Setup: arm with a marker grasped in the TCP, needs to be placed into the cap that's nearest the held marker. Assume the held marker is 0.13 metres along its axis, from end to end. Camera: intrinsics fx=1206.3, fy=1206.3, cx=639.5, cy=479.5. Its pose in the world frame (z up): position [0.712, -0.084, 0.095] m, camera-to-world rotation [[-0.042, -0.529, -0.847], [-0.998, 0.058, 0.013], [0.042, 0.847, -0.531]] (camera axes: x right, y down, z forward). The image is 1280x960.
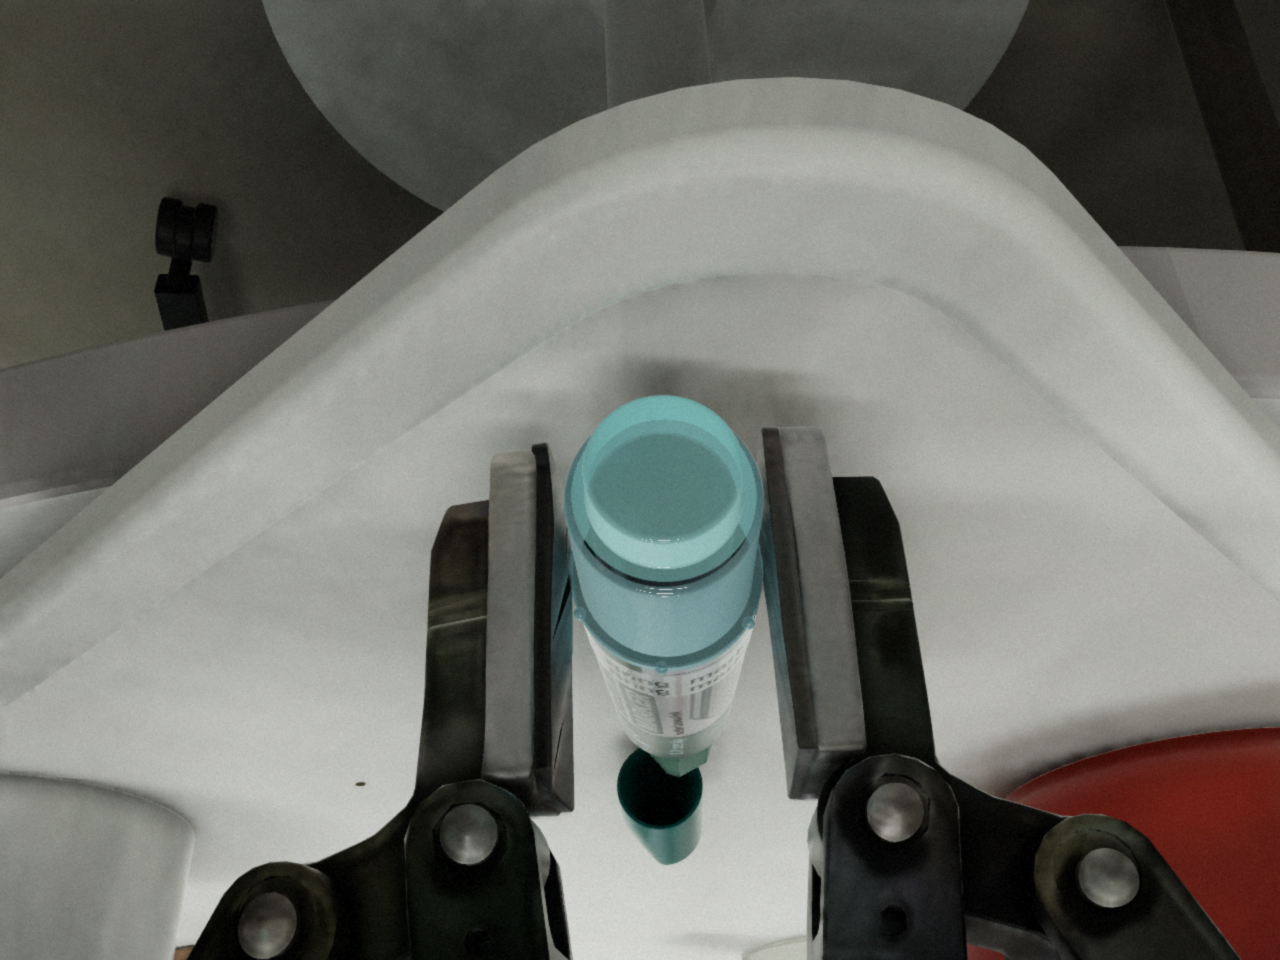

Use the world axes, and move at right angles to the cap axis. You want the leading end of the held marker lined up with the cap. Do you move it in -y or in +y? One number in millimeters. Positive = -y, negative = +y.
-4
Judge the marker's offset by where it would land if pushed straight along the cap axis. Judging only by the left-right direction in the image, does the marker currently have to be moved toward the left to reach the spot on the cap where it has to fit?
Yes
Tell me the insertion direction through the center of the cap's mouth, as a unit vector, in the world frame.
[-1.00, 0.00, 0.00]
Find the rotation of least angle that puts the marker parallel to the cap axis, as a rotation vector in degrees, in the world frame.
[0, 9, 0]
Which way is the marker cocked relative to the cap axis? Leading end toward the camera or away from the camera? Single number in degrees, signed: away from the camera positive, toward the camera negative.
9
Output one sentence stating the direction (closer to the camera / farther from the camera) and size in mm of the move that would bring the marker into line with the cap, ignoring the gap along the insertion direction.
Move it 3 mm closer to the camera.
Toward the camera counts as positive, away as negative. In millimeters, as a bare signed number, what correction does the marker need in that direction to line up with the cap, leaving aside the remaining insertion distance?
3
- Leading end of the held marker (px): [674, 736]
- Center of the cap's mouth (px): [660, 785]
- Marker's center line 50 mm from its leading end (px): [671, 672]
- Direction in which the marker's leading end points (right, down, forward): [0.04, 0.39, 0.92]
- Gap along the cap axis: 20 mm
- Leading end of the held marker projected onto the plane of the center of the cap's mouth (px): [676, 769]
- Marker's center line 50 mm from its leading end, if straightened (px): [669, 627]
